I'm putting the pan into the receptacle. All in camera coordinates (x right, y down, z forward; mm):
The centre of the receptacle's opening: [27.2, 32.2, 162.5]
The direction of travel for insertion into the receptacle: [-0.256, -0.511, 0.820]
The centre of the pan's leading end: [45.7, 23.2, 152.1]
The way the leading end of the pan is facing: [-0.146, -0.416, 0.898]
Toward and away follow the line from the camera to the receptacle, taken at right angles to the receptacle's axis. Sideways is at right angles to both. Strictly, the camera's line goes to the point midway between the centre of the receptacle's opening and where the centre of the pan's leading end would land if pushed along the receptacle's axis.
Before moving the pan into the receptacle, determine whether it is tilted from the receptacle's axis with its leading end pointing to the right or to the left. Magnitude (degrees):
2° right
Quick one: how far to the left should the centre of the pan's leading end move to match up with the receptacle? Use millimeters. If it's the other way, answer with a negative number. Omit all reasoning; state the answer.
21.3
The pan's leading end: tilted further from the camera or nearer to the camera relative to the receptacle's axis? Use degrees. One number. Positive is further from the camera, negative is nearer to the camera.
9
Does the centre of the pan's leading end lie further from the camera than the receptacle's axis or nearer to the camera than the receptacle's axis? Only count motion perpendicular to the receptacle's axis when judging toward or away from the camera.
nearer
